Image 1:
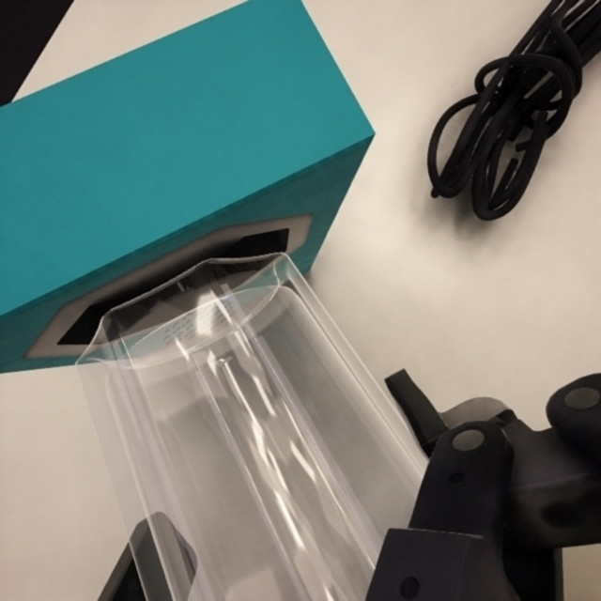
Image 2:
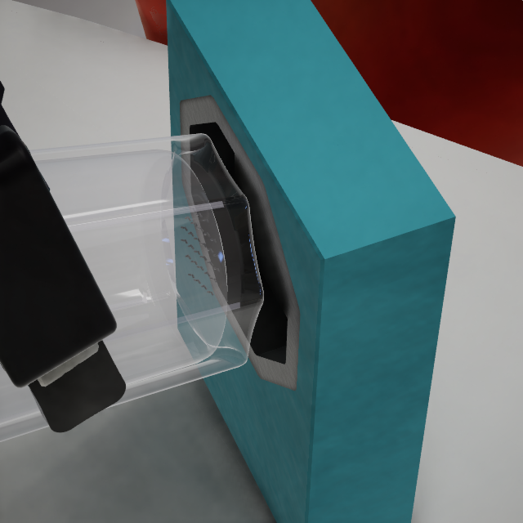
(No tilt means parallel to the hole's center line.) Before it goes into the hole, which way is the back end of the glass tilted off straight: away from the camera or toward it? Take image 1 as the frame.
The back end is tilted 11° toward the camera.
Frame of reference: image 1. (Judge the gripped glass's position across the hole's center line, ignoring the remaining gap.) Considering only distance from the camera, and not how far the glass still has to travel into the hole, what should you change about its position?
Move it closer to the camera
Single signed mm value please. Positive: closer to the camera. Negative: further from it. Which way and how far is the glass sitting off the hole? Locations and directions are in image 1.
-1.1
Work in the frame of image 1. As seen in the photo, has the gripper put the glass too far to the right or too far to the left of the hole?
It has put it too far to the left.
